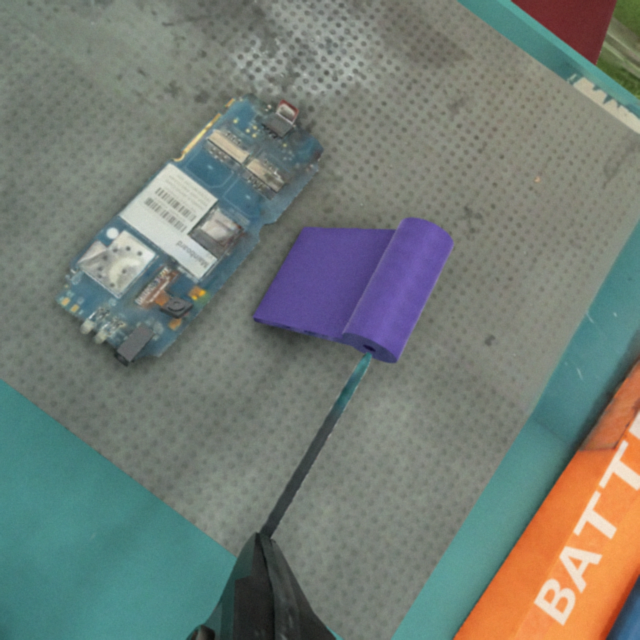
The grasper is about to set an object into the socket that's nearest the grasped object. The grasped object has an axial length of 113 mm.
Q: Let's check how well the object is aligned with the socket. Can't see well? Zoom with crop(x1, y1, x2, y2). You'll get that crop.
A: crop(290, 320, 430, 460)
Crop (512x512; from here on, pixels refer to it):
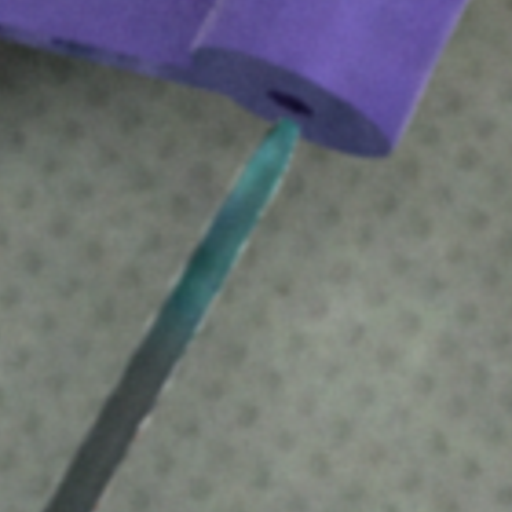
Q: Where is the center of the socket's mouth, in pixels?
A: x=290, y=103
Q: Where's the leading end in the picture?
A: x=290, y=123
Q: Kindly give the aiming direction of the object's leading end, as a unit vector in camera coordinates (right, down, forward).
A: [0.50, -0.80, 0.33]
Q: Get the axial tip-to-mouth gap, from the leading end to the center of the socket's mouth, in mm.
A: 2.6 mm
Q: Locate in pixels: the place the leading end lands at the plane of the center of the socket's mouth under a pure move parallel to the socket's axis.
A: x=303, y=97
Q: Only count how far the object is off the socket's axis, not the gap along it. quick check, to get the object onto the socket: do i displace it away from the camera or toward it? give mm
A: away from the camera, 3.8 mm
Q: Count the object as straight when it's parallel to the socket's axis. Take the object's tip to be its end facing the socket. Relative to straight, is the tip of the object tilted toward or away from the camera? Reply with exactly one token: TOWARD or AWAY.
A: AWAY
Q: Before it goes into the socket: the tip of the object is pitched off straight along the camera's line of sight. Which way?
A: Away from the lens
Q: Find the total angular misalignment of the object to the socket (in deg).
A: 5°
